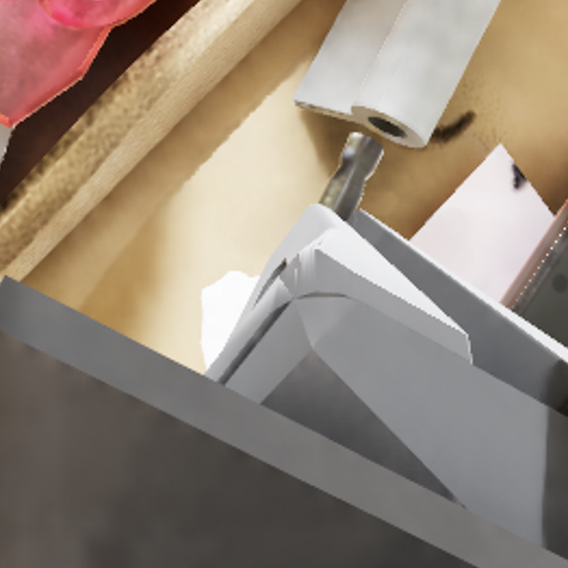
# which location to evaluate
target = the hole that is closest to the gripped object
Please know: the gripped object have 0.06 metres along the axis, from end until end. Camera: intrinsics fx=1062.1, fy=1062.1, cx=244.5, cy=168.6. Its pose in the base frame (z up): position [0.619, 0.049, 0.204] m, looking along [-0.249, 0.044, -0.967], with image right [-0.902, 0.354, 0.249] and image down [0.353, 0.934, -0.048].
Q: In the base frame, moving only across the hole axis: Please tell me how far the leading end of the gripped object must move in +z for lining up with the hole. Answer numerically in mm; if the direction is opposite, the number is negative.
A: +2.4
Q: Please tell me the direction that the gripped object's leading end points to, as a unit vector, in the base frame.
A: [-0.76, -0.64, -0.02]
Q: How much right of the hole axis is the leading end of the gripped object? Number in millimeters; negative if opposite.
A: -1.9
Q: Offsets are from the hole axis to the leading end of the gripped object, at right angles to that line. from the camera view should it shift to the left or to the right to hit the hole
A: to the right
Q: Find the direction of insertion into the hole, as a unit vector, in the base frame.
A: [-0.77, -0.63, 0.00]
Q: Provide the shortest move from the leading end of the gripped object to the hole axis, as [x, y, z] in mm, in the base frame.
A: [-0.8, 1.0, 2.4]
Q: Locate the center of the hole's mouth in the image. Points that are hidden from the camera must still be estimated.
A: (387,127)
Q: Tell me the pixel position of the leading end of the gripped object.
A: (369,138)
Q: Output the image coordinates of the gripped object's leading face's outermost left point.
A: (352,130)
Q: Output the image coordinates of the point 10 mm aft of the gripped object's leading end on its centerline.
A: (344,188)
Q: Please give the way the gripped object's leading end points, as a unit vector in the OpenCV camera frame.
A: [0.46, -0.87, 0.18]
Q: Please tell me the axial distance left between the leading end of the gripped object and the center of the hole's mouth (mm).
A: 2.8
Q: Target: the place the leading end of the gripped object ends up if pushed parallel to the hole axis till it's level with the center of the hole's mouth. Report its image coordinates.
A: (376,124)
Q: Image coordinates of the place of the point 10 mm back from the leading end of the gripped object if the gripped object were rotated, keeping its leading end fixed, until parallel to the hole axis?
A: (343,188)
